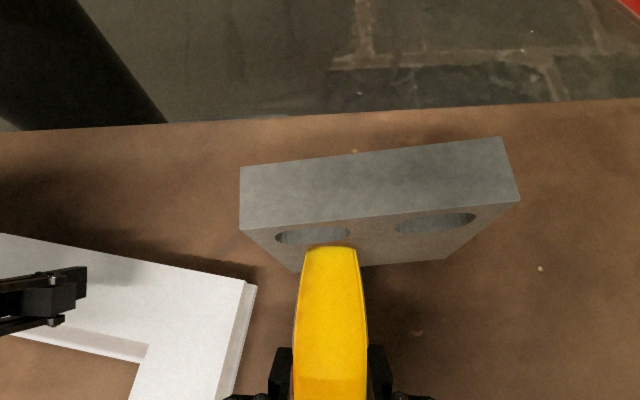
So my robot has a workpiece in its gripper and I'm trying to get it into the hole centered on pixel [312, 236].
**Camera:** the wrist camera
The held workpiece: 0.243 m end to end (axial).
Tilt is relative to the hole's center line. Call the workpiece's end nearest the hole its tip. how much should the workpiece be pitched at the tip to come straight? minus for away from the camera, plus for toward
+6°

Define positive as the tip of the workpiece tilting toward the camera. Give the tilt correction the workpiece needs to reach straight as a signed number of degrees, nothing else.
6

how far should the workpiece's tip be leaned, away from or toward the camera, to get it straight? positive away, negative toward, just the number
-6°

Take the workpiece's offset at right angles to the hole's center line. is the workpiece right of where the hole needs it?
yes

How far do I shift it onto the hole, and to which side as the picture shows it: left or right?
7.8 mm to the left

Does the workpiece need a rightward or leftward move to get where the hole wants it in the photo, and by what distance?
Leftward, 7.8 mm

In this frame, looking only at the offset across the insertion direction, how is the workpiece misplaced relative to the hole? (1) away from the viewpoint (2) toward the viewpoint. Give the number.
1

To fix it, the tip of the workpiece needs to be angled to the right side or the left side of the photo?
It needs to be angled to the left side.

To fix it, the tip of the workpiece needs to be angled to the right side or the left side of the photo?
It needs to be angled to the left side.
